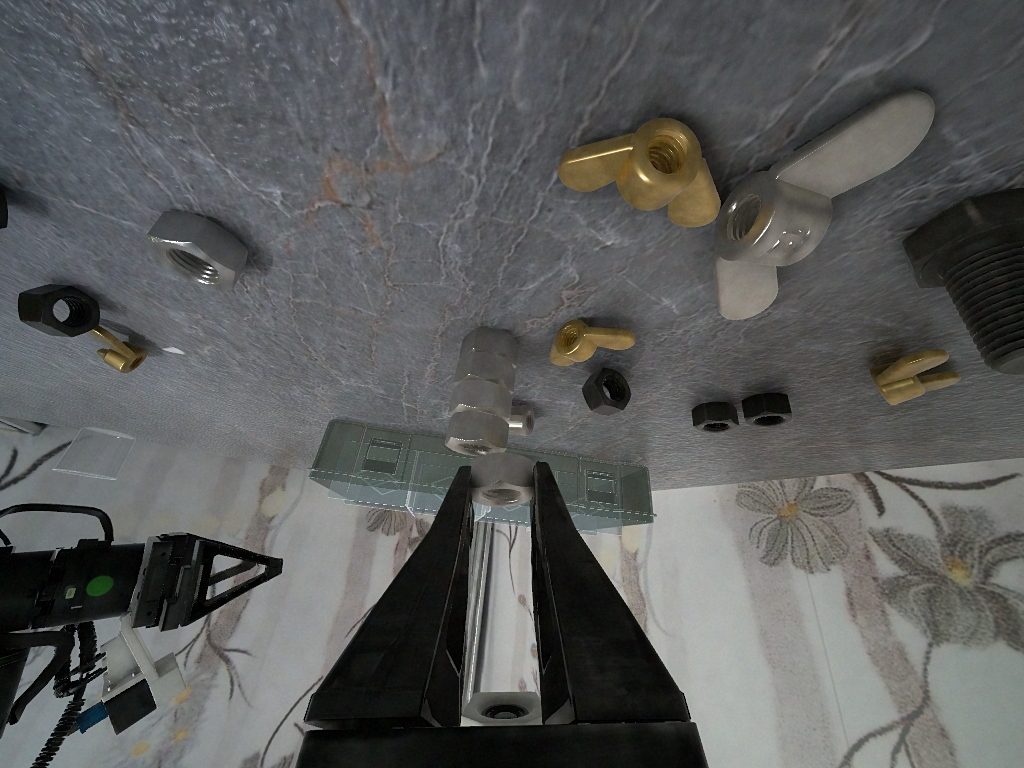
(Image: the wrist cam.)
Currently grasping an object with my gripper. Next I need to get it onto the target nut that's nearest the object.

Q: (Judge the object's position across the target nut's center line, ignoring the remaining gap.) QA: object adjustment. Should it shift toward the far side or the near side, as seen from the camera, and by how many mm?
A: Far side, 5.6 mm
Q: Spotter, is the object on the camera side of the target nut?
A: Yes
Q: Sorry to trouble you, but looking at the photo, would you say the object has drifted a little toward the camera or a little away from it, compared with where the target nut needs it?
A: toward
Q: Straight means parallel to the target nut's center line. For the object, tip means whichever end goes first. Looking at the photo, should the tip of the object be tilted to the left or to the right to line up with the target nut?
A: To the right.
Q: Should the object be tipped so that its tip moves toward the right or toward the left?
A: Its tip should move toward the right.
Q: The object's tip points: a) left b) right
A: a
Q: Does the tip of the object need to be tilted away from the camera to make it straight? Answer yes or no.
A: no
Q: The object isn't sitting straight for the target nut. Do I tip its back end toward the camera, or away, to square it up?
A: Away
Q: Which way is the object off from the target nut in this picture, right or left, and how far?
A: Right, 11.3 mm
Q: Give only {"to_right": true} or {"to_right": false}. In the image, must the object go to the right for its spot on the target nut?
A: {"to_right": false}
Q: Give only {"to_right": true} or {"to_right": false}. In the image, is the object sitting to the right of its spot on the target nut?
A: {"to_right": true}
